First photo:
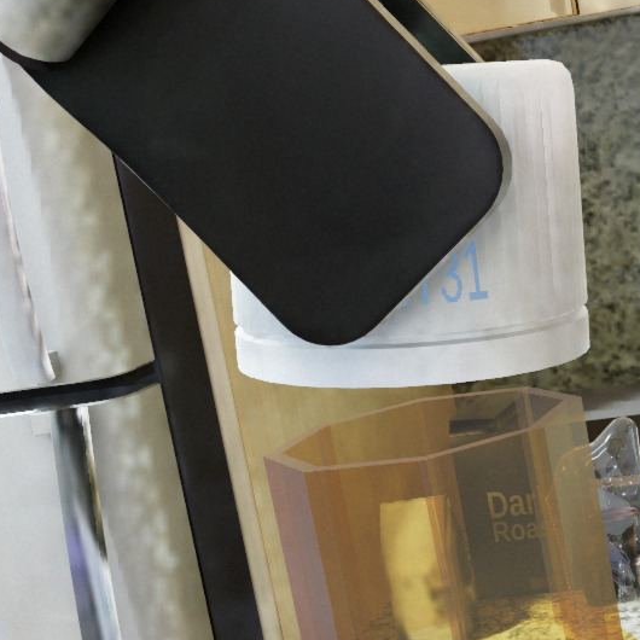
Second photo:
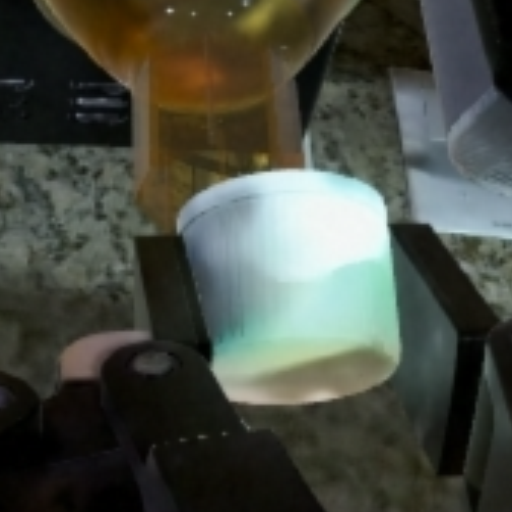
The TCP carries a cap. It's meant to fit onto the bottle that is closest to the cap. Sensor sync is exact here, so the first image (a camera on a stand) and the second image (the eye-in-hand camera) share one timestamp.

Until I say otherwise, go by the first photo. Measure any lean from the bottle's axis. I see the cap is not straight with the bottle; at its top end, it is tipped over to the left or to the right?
It is tipped to the right.

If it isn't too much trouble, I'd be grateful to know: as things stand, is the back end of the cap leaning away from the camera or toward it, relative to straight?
Toward

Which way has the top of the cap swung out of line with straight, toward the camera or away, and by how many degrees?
Toward the camera, 2°

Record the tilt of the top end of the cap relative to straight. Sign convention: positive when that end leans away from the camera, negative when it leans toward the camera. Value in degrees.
-2°

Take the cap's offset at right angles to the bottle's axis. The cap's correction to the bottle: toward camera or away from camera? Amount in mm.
Toward camera, 9 mm.

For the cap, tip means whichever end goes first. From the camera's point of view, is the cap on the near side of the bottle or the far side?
The far side.
